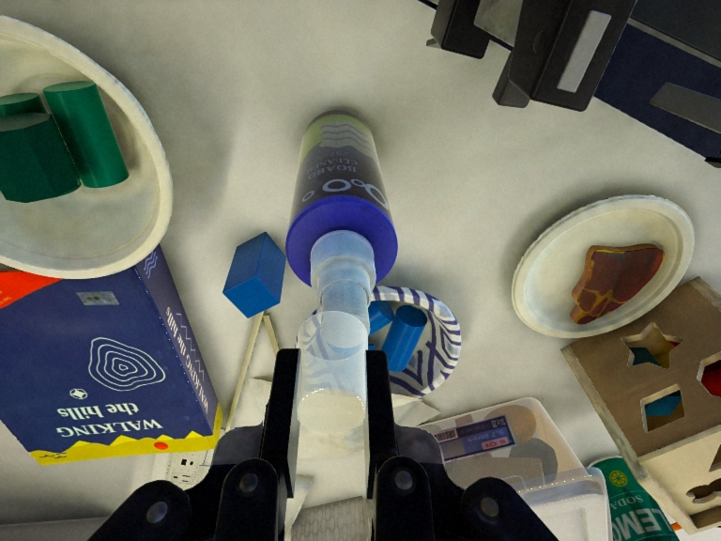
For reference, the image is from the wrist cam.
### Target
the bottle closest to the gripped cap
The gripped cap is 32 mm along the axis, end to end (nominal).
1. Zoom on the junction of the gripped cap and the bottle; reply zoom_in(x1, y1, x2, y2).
zoom_in(250, 280, 400, 430)
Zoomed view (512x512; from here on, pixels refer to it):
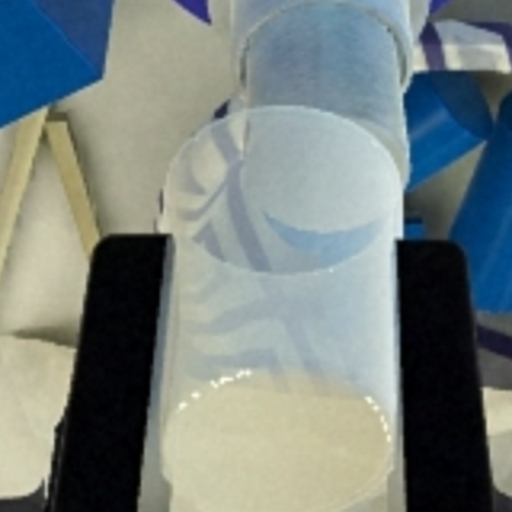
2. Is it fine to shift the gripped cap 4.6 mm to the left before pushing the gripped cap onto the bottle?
No. That move goes the wrong way. Shift the gripped cap 4.6 mm to the right. Then push it straight on.
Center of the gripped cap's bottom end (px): (283, 195)
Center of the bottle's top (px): (328, 177)
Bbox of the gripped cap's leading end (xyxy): [164, 104, 401, 278]
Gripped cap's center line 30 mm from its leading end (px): (277, 436)
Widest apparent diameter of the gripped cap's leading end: 237 px
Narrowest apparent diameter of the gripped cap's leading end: 173 px
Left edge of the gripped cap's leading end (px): (164, 197)
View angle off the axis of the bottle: 44°
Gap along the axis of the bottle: 1.1 mm
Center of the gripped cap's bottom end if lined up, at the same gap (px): (328, 184)
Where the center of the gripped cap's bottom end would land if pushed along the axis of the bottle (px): (283, 187)
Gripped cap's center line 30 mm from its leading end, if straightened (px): (284, 442)
